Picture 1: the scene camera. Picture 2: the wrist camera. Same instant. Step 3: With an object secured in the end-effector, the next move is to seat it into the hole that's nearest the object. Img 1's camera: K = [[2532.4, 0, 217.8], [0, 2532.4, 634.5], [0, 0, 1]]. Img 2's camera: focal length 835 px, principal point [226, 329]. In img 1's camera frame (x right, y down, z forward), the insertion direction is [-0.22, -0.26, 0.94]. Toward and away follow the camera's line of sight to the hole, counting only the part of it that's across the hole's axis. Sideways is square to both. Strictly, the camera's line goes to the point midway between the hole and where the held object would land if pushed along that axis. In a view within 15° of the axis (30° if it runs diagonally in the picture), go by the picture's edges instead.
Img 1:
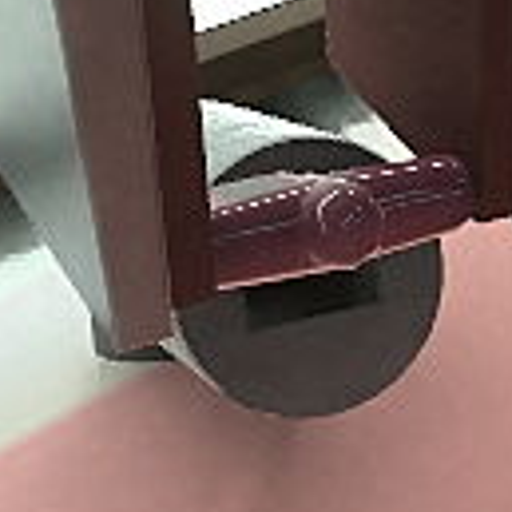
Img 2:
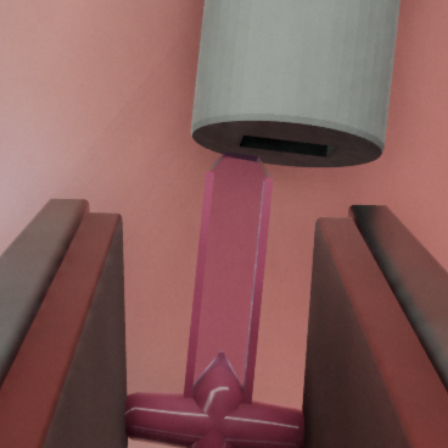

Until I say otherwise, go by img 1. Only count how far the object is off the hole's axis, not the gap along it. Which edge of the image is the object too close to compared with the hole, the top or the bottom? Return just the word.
top
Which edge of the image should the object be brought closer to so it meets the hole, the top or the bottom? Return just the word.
bottom
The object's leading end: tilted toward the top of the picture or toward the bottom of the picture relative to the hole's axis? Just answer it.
Down
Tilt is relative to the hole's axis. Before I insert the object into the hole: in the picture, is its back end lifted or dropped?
Lifted
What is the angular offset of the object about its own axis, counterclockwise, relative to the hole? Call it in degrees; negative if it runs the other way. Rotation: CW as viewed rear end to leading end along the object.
2
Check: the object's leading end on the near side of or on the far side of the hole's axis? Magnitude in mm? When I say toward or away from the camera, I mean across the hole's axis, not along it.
8.3 mm to the near side
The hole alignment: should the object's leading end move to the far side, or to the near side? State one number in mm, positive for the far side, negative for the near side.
8.3
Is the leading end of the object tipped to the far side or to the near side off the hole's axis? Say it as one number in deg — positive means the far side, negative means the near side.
1
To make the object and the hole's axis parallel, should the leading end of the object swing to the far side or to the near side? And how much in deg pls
1 degree to the near side
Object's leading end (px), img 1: [233, 197]
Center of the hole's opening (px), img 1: [309, 279]
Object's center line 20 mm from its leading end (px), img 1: [306, 216]
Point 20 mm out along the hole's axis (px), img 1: [388, 319]
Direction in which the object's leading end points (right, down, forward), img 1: [-0.22, -0.22, 0.95]
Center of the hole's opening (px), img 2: [286, 146]
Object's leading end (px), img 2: [241, 156]
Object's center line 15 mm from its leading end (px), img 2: [225, 312]
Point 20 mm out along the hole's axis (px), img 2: [266, 336]
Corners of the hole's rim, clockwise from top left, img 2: [243, 135], [335, 146], [326, 157], [239, 146]
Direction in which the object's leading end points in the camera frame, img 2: [0.10, -0.99, 0.04]
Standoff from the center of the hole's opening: 3.2 mm
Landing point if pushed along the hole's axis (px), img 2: [244, 123]
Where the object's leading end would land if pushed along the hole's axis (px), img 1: [223, 192]
